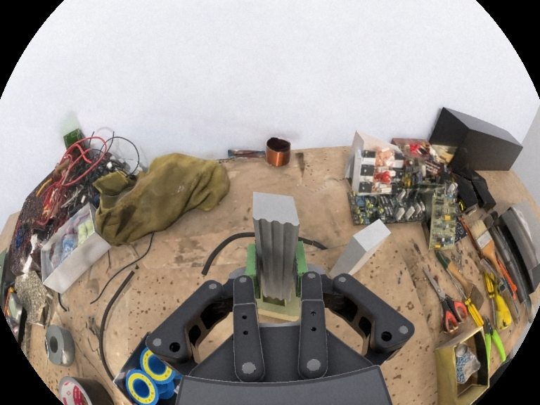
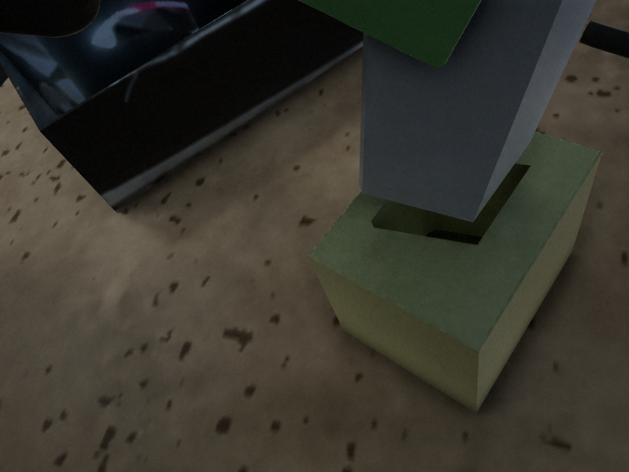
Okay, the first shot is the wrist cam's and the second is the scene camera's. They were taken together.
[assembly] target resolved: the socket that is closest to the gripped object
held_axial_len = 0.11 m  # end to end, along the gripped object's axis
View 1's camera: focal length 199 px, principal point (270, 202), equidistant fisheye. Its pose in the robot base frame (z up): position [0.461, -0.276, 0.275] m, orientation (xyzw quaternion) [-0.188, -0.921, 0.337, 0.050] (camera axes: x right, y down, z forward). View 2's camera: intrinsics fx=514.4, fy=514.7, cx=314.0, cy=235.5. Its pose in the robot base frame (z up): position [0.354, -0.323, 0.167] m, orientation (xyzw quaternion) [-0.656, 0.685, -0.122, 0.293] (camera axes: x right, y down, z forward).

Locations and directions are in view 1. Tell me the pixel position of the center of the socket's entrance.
(272, 291)
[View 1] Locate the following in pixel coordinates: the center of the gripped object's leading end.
(275, 287)
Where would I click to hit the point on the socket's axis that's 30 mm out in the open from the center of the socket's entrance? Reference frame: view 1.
(271, 284)
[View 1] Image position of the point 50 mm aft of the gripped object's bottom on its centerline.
(275, 261)
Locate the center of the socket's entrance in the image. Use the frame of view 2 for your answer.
(448, 195)
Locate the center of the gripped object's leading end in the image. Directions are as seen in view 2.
(444, 165)
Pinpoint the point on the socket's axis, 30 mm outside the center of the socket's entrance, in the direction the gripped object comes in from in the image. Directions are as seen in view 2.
(444, 114)
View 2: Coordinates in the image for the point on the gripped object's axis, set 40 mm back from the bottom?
(480, 28)
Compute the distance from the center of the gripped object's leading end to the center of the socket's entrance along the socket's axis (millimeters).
16.6 mm
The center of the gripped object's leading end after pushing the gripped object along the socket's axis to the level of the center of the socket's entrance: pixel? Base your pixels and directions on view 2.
(446, 205)
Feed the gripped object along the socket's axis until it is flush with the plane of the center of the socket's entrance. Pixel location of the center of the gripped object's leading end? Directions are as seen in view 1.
(275, 291)
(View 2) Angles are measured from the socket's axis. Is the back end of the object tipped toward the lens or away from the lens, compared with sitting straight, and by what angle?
Toward the lens, 4°
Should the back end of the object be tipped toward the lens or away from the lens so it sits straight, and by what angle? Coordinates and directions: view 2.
Away from the lens, 4°
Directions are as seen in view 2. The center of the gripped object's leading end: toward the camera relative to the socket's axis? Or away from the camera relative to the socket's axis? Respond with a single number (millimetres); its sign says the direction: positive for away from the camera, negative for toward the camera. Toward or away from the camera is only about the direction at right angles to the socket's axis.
-3.6
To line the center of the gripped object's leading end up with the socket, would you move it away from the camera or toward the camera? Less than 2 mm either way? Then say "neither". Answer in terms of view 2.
Away
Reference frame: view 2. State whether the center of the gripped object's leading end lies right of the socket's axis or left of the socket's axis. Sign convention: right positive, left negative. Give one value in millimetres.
-0.8
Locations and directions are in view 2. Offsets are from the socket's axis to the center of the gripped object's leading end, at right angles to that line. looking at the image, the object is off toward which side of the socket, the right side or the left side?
the left side
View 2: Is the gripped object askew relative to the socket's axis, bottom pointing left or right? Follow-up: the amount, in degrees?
Left, 11°
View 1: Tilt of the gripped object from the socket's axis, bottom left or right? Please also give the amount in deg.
0°
